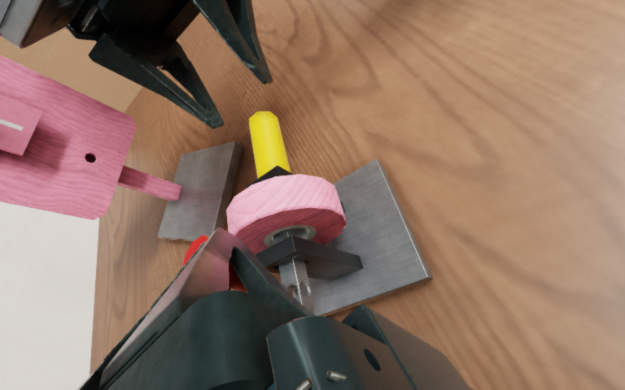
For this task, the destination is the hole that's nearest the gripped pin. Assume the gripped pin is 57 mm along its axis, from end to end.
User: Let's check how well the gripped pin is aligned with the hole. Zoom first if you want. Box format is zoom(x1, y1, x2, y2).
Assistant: zoom(240, 250, 340, 350)
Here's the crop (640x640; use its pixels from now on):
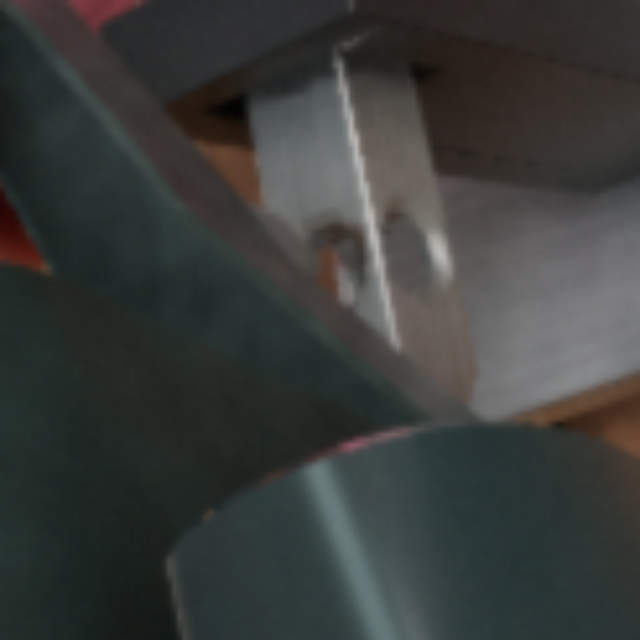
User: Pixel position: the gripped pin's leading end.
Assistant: (311, 269)
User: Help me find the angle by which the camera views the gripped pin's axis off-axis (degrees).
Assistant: 45°
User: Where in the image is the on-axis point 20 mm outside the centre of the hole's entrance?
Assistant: (156, 256)
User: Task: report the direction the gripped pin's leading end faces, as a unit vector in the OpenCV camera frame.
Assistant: [0.60, 0.50, 0.63]
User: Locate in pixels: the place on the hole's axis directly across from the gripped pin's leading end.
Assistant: (305, 266)
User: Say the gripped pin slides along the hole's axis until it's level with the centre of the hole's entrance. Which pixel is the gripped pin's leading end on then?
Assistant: (332, 270)
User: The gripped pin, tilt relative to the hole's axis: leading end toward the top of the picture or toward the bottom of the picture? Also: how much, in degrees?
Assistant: Can't tell exactly from this view: probably between 11° up and 18° down. I'd look again from closer, or from another side.
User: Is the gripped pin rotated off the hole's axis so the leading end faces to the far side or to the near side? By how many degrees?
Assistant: Unclear from this view: probably between 24° to the near side and 5° to the far side. I'd look again from closer, or from another side.
